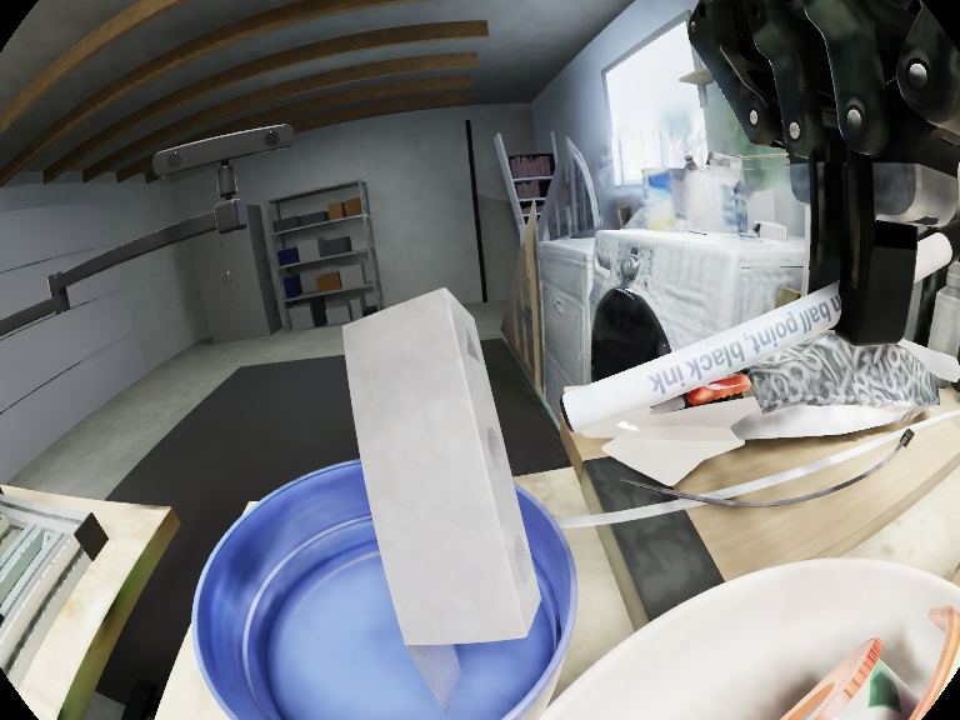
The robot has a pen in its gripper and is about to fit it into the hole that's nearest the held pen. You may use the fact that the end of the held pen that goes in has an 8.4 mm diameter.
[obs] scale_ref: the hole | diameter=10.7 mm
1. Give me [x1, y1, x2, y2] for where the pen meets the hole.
[480, 300, 770, 590]
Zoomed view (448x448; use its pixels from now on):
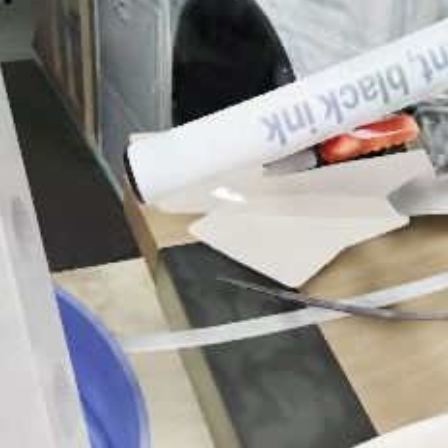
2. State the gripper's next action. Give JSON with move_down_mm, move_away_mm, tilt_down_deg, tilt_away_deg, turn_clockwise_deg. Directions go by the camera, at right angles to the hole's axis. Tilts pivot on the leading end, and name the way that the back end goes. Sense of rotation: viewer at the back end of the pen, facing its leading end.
{"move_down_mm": 3.6, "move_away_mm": -1.7, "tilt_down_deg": 3, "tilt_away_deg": 5, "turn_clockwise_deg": 0}
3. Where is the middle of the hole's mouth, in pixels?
(25, 234)
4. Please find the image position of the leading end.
(130, 178)
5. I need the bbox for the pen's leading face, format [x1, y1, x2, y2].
[119, 148, 141, 208]
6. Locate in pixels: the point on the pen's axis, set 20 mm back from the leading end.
(273, 125)
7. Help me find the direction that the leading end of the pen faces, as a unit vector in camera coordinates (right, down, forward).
[-0.89, 0.35, 0.28]
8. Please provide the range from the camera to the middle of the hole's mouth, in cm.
8.1 cm
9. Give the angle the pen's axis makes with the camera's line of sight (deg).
82
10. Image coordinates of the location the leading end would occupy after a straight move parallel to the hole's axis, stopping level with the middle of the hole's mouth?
(21, 207)
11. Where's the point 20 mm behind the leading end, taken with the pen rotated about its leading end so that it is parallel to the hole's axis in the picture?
(274, 134)
